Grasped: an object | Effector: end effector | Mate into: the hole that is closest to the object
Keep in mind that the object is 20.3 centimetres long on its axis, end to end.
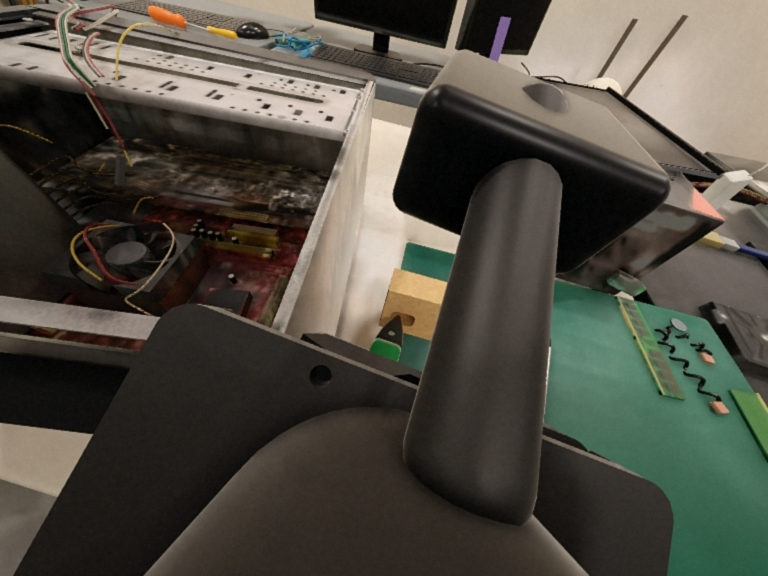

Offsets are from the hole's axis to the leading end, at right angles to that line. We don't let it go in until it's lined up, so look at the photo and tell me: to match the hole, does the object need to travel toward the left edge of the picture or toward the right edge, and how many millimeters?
Toward the right edge, 4 mm

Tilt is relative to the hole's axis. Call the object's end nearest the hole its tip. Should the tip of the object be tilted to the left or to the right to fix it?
The tip should be tilted to the left.

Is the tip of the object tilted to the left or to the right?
The tip is tilted to the right.

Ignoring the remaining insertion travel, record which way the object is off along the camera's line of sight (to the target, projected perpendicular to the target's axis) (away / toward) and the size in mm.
Toward, 8 mm

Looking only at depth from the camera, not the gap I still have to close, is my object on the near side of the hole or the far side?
It's on the near side.
